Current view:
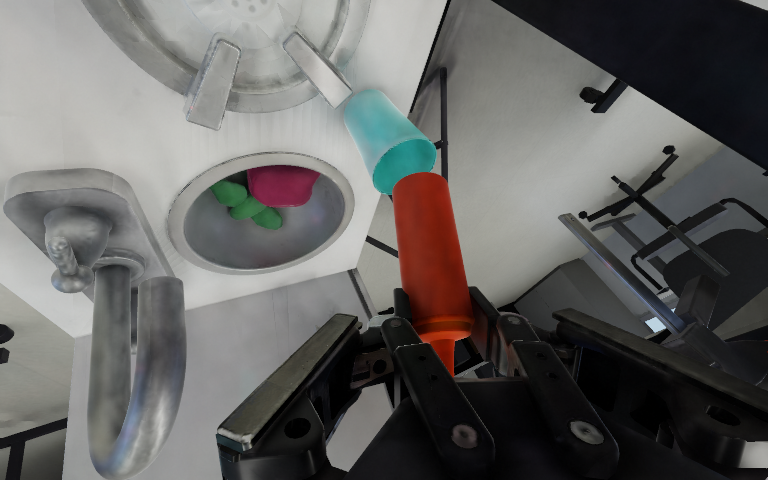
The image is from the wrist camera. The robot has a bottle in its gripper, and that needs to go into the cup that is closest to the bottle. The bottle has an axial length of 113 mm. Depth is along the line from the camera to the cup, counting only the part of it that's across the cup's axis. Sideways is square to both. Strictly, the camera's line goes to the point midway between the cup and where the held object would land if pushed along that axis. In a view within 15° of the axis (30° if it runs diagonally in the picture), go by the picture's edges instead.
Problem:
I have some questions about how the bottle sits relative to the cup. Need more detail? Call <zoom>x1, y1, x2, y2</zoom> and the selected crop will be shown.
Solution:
<zoom>320, 60, 680, 420</zoom>
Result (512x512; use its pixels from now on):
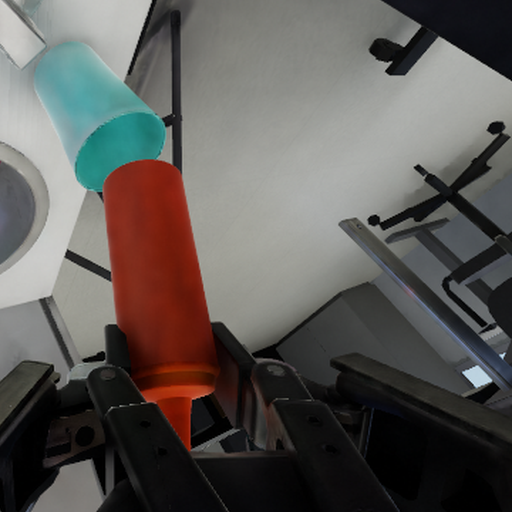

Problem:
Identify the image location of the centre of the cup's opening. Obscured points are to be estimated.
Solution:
(121, 154)

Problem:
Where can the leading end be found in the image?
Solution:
(141, 184)

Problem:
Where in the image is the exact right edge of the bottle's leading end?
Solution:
(180, 170)

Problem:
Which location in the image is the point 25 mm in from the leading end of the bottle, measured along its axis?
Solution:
(148, 231)

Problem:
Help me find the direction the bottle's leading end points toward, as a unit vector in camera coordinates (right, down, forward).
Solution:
[-0.06, -0.87, 0.48]

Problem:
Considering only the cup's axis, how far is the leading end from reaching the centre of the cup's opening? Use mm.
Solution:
21.1 mm

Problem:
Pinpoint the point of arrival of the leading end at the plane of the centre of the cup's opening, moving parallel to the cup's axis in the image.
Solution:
(120, 153)

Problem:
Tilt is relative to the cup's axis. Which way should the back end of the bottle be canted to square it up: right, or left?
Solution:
It should be canted right.

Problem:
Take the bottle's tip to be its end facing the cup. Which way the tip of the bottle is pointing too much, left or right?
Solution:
It points too much to the right.

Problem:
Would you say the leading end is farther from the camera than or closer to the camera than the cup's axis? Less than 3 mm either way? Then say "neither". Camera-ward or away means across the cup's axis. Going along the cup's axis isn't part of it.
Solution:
neither
